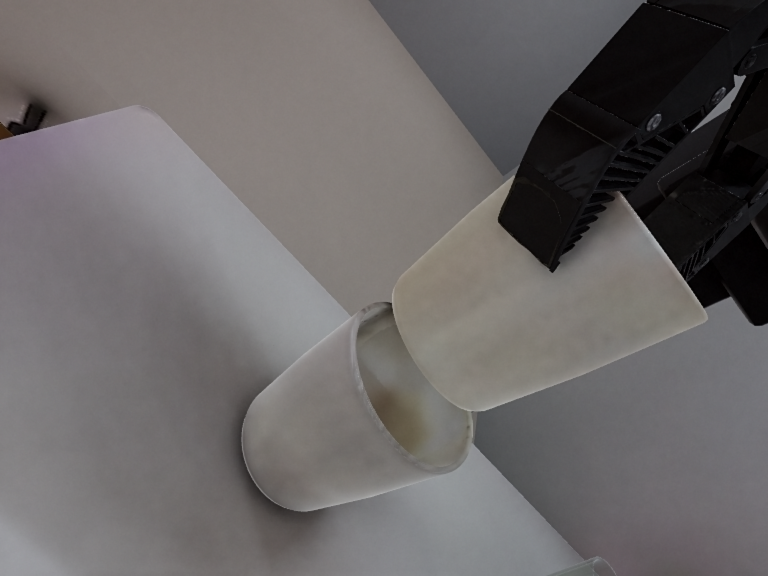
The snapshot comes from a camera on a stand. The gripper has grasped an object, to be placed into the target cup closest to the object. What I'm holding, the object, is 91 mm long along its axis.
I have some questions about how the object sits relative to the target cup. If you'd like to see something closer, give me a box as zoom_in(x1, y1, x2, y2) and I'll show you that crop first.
zoom_in(280, 136, 720, 576)
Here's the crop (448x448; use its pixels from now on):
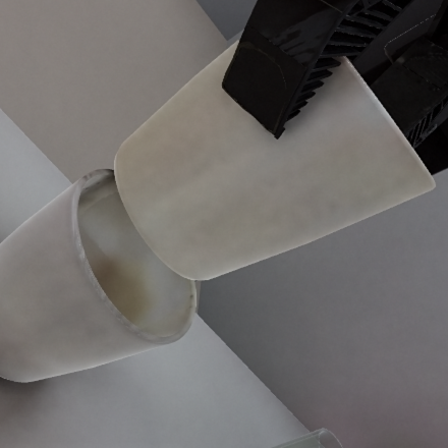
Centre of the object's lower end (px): [162, 210]
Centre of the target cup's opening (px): [140, 248]
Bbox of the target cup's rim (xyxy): [78, 173, 193, 335]
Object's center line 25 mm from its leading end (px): [209, 181]
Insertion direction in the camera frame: [-0.72, 0.49, 0.49]
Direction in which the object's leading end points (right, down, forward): [-0.73, 0.53, 0.43]
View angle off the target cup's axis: 59 deg
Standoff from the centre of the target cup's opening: 17.2 mm
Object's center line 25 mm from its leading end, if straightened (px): [209, 184]
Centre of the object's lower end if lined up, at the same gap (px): [171, 232]
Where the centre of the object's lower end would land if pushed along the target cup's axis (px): [132, 227]

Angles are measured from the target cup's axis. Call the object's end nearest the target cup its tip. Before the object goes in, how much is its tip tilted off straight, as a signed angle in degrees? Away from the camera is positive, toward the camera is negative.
-3°

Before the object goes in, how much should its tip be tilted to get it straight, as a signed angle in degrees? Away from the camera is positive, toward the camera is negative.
+3°

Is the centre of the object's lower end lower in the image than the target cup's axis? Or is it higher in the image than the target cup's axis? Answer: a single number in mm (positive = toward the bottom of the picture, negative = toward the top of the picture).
-9.7

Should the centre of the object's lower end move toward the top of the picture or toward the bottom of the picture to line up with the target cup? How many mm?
9.7 mm down
